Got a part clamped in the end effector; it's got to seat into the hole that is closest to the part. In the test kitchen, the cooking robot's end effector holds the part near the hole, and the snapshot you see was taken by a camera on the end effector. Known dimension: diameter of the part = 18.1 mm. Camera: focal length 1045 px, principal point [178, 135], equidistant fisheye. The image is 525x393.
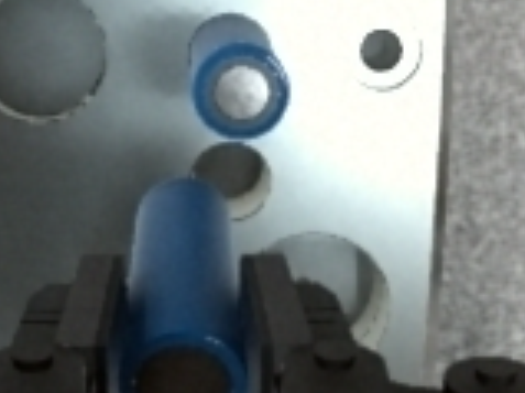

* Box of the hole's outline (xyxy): [191, 143, 269, 219]
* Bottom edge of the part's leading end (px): [183, 262]
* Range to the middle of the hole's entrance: 24.3 cm
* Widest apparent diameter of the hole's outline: 80 px
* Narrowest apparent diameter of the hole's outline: 76 px
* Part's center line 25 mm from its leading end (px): [183, 273]

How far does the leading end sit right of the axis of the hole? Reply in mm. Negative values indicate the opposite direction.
-11

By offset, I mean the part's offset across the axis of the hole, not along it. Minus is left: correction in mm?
11 mm
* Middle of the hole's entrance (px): [230, 181]
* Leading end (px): [183, 219]
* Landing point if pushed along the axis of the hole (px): [182, 167]

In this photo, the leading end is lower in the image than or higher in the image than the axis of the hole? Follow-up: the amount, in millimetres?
3 mm higher

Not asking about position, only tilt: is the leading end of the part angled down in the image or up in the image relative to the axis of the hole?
Up

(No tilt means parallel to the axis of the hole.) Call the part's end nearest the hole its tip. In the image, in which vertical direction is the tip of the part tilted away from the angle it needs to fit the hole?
Up
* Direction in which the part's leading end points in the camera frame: [0.01, -0.29, 0.96]

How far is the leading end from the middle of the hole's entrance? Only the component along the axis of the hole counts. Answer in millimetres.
Unclear from this far: probably 25 to 50 mm. A closer look would help.
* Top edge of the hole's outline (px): [231, 142]
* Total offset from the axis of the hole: 12 mm
